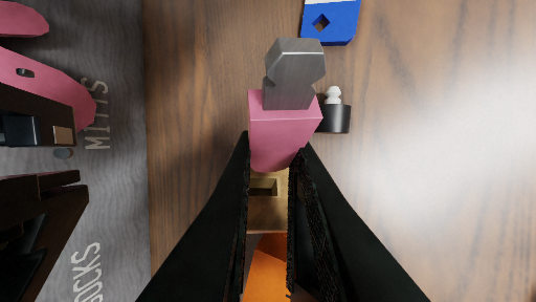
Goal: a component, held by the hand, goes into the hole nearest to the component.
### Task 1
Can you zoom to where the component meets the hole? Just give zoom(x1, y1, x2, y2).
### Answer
zoom(170, 10, 410, 250)
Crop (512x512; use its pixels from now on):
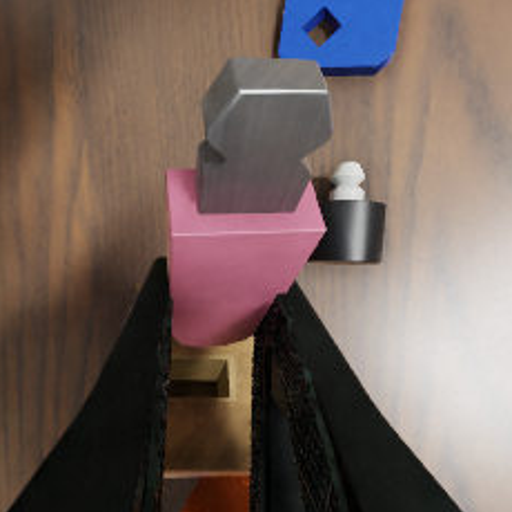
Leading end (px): (210, 325)
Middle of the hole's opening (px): (195, 377)
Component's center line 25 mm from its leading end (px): (225, 270)
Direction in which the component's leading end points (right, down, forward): [-0.10, 0.44, 0.89]
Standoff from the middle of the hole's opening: 31.0 mm
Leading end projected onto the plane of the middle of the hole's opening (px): (198, 366)
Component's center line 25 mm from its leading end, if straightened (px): (227, 265)
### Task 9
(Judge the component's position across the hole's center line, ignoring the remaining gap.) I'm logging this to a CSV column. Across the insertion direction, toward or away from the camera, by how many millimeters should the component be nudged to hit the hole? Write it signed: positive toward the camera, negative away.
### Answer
3.6
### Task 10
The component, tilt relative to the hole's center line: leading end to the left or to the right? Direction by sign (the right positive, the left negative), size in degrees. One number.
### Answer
0
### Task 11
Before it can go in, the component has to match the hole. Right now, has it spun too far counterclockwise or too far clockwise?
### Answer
counterclockwise
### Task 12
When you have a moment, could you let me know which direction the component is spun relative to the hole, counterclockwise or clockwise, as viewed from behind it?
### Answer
Counterclockwise
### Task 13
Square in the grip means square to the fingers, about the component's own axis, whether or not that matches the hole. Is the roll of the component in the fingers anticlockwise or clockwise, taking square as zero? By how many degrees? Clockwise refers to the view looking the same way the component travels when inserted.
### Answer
8° anticlockwise
